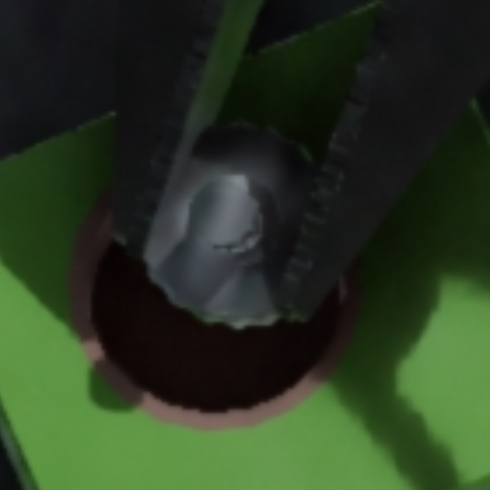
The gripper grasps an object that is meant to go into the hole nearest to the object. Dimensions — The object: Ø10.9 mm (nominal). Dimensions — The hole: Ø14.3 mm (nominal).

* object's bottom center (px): (244, 229)
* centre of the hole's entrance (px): (215, 284)
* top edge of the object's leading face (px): (243, 128)
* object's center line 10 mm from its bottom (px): (226, 216)
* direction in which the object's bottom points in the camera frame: [0.06, -0.01, 1.00]
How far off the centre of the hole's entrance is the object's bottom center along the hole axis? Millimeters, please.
Hard to tell from nearly end-on: roughly 0 to 16 mm. A side view would help.
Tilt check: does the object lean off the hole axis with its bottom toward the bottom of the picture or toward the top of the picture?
up
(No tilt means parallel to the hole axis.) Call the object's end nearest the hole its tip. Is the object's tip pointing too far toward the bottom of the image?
No
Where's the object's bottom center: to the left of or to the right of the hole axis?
right
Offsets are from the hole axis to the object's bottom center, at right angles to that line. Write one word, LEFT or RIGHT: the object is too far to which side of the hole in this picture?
RIGHT
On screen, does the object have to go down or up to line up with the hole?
Down
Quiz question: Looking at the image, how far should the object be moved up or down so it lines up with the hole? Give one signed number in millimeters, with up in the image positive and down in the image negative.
-3 mm
